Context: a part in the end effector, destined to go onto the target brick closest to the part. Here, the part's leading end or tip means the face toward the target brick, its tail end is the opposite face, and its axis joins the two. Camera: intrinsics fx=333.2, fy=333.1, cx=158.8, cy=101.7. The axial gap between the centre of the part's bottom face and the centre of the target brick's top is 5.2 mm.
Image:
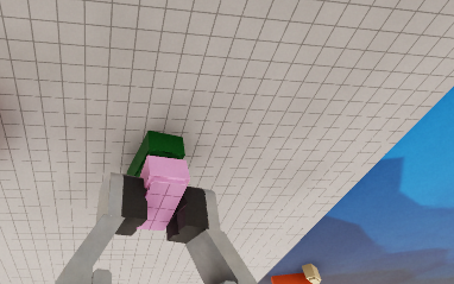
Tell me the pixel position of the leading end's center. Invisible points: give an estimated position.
[156, 184]
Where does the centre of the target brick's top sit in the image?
[154, 177]
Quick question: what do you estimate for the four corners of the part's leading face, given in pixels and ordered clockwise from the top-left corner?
[147, 155], [186, 160], [163, 209], [128, 206]
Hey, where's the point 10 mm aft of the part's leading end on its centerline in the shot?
[158, 204]
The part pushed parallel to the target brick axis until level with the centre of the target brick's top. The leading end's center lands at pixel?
[155, 173]
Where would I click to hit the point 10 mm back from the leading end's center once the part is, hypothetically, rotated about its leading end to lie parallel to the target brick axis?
[157, 206]
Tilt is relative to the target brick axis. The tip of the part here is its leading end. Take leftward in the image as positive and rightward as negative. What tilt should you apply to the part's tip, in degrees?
-2°
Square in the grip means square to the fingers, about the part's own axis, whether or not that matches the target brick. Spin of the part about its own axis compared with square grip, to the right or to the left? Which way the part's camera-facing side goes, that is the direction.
left
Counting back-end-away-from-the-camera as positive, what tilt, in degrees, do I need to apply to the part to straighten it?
7 degrees
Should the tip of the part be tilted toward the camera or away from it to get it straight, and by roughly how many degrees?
Toward the camera, 7°
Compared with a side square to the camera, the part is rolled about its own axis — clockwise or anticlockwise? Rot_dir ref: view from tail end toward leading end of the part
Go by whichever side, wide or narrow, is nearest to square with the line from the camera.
clockwise
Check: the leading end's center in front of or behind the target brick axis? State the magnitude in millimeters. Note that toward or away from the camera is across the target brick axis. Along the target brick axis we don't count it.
in front, 2.8 mm
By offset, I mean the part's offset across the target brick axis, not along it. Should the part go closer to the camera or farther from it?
Farther
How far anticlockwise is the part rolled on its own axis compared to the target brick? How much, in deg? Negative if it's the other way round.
+4
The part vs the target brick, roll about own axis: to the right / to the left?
left
